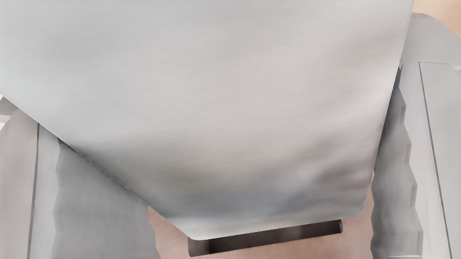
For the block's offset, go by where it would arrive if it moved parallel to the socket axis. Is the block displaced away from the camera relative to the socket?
No

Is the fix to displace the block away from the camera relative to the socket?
Yes

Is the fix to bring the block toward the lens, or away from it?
Away from the lens, 3 mm.

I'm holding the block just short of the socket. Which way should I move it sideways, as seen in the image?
Left.

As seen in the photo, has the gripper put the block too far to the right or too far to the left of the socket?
It has put it too far to the right.

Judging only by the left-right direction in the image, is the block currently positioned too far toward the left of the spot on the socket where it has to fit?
No

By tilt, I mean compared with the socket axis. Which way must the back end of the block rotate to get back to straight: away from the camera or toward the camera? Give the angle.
Away from the camera, 7°
